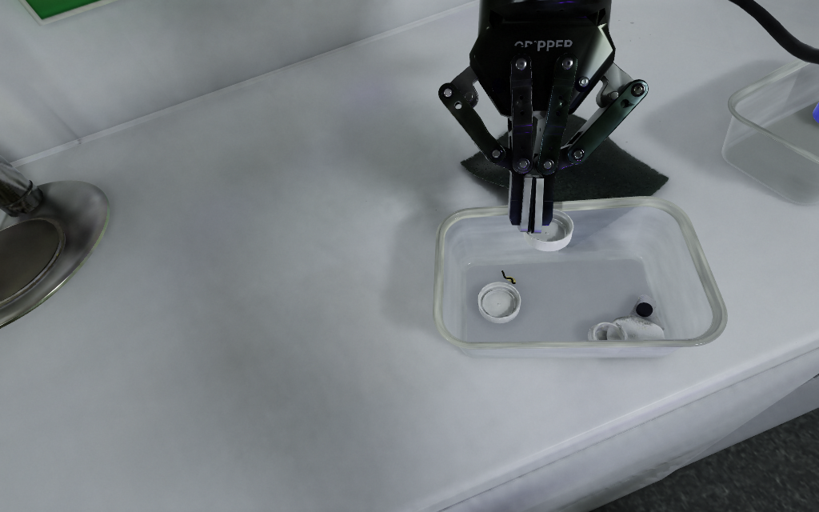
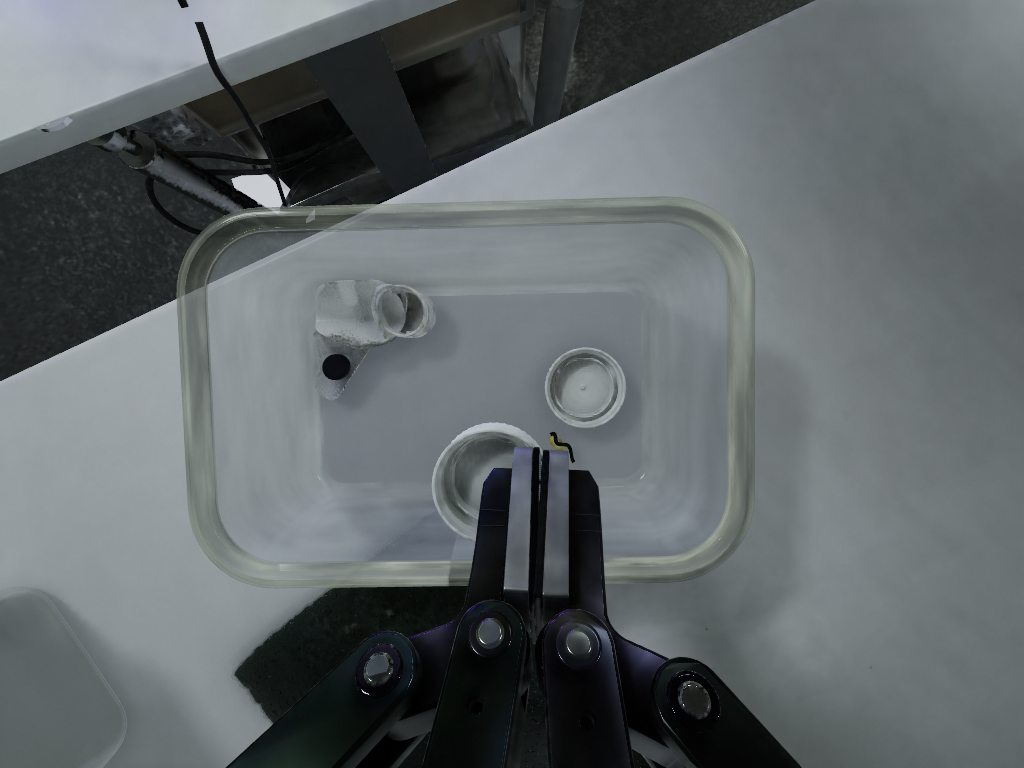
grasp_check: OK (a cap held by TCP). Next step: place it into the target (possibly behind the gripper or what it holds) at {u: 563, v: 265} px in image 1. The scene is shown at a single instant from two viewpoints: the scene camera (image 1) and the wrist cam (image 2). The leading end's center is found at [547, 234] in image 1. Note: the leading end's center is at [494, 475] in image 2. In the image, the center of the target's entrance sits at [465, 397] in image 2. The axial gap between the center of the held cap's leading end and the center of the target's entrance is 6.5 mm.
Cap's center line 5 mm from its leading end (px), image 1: [547, 229]
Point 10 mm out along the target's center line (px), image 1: [565, 257]
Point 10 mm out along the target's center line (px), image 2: [461, 400]
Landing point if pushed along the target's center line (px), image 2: [495, 470]
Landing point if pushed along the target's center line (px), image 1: [546, 240]

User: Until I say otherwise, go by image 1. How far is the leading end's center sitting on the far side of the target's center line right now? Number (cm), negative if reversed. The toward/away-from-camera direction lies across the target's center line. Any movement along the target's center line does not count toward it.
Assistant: 1.97

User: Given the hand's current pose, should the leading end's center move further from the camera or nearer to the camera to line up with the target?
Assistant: Nearer

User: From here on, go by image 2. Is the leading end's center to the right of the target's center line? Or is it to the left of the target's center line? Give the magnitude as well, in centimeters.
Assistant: 0.90 cm right

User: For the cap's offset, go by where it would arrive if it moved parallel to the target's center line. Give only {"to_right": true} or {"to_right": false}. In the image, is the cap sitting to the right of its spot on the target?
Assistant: {"to_right": true}
